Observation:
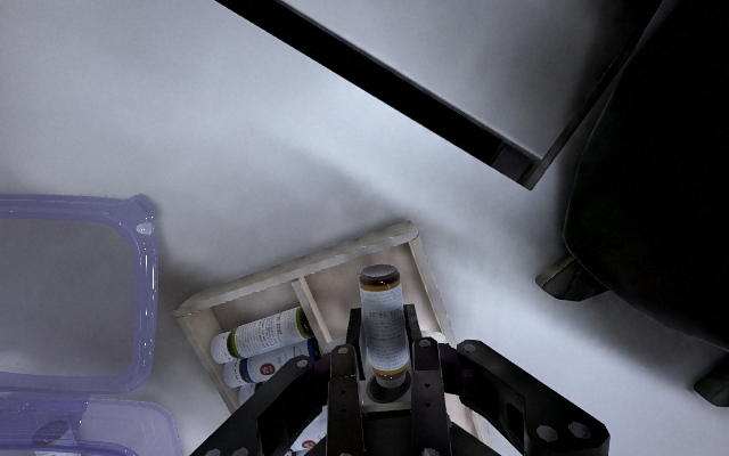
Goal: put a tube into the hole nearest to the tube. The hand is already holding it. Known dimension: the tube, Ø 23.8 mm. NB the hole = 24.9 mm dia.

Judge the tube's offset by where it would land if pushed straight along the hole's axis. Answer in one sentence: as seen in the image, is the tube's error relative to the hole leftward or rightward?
Its error is rightward.
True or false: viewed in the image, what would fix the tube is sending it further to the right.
False
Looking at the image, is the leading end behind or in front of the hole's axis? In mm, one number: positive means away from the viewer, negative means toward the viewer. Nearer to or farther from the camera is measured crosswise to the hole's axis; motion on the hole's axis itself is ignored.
1.5
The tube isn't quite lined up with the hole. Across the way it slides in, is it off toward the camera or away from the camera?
away
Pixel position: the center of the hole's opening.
(388, 383)
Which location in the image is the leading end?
(390, 377)
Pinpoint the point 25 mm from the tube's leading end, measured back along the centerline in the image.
(386, 341)
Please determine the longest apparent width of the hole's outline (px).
41
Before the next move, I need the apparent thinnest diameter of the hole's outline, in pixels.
29
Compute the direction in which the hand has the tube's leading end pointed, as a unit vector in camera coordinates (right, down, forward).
[0.12, 0.97, 0.23]
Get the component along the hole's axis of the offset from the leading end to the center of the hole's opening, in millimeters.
2.1
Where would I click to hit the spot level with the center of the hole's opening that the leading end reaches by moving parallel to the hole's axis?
(391, 380)
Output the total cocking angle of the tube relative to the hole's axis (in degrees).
13
